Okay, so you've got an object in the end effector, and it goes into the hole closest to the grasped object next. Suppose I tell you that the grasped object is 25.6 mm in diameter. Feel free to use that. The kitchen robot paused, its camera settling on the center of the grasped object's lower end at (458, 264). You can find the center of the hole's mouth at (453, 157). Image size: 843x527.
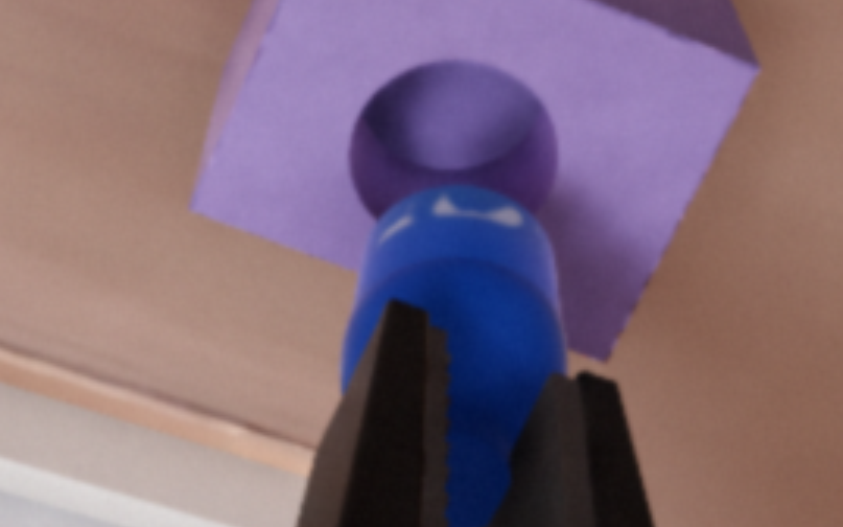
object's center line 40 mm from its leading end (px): (449, 483)
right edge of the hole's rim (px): (558, 152)
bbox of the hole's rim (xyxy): [348, 60, 558, 250]
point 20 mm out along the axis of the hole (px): (456, 228)
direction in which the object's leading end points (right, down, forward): [-0.02, -0.42, 0.91]
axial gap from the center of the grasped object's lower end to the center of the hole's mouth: 17.6 mm
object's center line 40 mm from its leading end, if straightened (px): (465, 453)
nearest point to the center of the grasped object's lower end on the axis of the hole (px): (456, 219)
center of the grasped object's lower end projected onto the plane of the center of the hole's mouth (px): (455, 199)
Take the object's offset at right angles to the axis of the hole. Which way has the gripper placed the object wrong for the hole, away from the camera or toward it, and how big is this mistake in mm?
Away from the camera, 6.2 mm.
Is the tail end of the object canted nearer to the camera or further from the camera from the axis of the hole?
further
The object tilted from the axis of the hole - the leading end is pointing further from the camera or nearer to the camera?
nearer
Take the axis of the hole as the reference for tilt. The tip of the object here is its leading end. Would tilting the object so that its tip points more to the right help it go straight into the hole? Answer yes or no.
no
